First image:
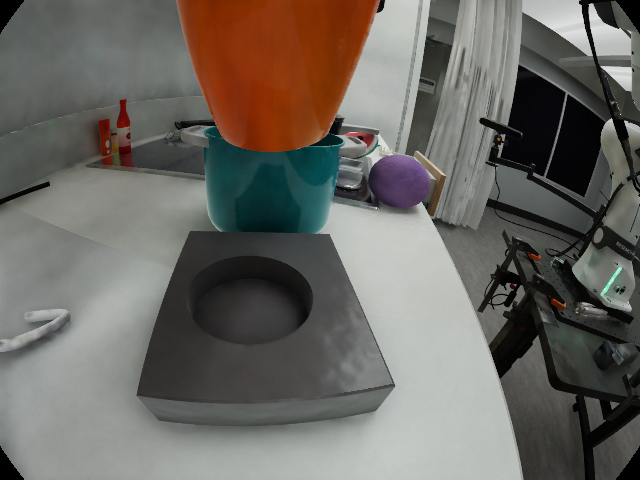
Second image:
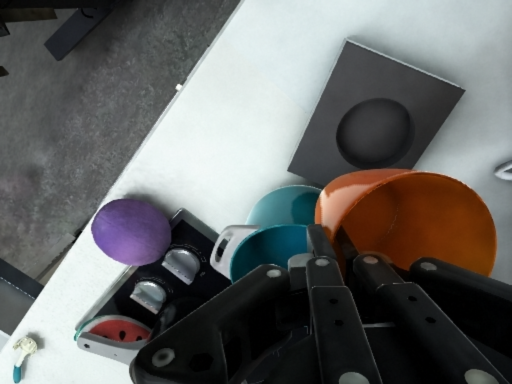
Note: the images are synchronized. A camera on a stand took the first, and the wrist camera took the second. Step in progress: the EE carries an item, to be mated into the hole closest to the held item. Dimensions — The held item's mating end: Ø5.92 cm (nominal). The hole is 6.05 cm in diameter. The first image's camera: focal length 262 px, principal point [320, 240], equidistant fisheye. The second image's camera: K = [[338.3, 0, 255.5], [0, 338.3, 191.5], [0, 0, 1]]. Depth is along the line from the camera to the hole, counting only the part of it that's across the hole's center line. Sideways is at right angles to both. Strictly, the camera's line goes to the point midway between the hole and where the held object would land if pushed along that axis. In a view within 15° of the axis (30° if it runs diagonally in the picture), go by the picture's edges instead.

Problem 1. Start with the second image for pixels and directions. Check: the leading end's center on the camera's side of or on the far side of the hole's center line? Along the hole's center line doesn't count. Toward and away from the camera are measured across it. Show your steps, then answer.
The second image: leading end at [352, 210], hole at [374, 135]
The first image: leading end at [274, 124], hole at [249, 292]
Let g be the gap along the axis, d the offset away from the second image's camera, and s the offset to the right in the second image
s ≈ -28.5 mm
In the second image it looks 40.1 mm out along the axis: 0.36 g + 0.92 d + 0.13 s = 40.1
In the first image it looks 74.8 mm out along the axis: 0.73 g + 0.53 d - 0.43 s = 74.8
Solving: g = 71.4 mm, d = 19.7 mm
Answer: Far side
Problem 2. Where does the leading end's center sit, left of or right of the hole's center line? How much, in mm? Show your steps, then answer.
Leading end at [352, 210], hole at [374, 135]
Gap along the axis ≈ 71.6 mm
Pushed straight in, it lands at [345, 166]
Its miss has a component of 36.2 px left
Scale that way ≈ 1.27 px/mm
Offset = 36.2 / 1.27 = 28.5 mm
Answer: Left, 28.5 mm
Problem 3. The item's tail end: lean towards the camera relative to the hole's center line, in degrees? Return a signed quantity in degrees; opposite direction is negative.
11
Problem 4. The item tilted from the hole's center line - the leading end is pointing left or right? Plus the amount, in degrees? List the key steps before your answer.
Leading end at [352, 210]
50 mm back along its center line: [385, 236]
If it were straight, that would be at [360, 259]
The difference has a component of 30.4 px right
At about 1.95 px/mm, that's 30.4 / 1.95 = 15.6 mm
Its tail end leans asin(15.6 / 50) = 18° that way, so its leading end points left
Answer: Left, 18°
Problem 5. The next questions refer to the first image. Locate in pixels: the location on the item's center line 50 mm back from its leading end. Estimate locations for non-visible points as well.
[276, 16]
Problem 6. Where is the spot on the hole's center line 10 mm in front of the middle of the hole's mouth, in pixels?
[249, 276]
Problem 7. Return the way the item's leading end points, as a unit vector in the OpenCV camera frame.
[-0.09, 0.62, 0.78]
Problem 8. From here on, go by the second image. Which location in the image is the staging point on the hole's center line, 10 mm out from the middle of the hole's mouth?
[376, 140]
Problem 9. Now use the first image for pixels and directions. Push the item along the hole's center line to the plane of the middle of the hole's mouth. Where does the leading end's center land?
[265, 253]
